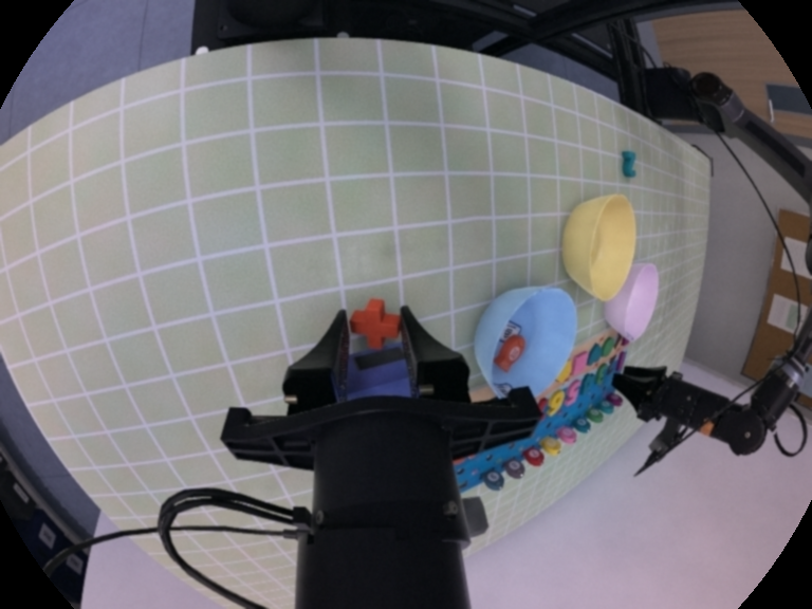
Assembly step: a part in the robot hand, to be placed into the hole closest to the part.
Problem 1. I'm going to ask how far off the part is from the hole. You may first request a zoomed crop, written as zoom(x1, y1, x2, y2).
zoom(310, 290, 420, 400)
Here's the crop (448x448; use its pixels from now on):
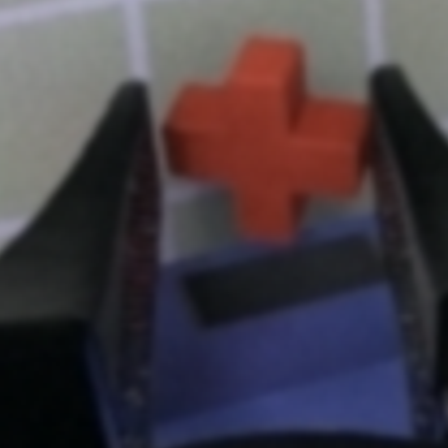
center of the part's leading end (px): (275, 219)
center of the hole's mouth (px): (286, 278)
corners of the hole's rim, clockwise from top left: (180, 275), (362, 231), (393, 279), (204, 328)
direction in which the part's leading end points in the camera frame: [0.00, 0.82, 0.58]
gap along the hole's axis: 7 mm
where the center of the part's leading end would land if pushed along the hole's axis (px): (275, 251)
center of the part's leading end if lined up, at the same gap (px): (287, 246)

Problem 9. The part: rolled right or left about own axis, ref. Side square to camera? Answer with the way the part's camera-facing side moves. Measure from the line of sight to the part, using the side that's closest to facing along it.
left

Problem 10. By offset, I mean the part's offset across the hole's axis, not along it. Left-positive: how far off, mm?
2 mm

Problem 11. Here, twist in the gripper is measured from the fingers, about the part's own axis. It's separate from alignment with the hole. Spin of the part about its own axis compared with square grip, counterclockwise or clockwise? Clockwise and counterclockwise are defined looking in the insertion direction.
clockwise

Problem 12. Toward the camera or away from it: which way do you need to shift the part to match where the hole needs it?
Toward

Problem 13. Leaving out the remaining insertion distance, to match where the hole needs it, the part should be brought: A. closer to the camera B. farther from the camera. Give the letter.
A

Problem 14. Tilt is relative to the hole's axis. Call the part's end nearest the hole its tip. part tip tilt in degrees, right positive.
4

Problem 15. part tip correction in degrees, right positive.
-4

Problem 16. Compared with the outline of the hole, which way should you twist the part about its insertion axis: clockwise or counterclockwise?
Twist it counterclockwise.

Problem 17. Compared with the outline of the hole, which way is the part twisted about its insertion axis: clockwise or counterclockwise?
It's twisted clockwise.
